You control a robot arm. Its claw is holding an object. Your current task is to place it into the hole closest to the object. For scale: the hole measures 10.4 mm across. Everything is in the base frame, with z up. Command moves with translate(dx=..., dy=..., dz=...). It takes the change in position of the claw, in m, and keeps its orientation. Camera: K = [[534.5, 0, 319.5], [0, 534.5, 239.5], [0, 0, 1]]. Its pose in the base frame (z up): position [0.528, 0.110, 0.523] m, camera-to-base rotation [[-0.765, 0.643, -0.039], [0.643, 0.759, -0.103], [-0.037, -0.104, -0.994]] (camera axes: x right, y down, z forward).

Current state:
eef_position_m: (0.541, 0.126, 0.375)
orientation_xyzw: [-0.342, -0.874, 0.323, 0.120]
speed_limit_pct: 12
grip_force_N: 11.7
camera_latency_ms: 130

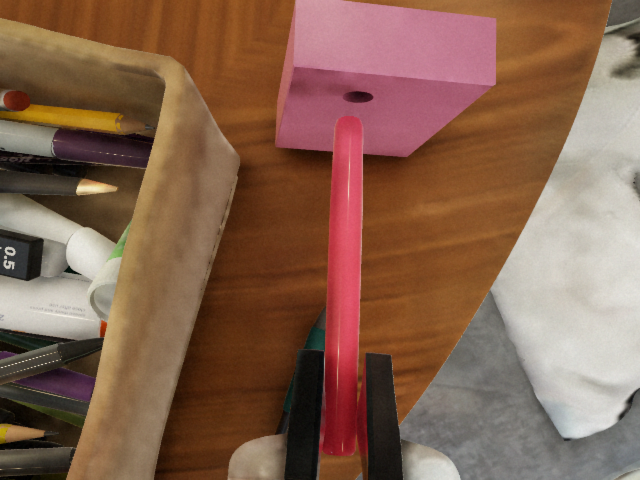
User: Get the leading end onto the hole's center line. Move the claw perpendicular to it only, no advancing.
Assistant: translate(dx=-0.002, dy=0.002, dz=-0.009)
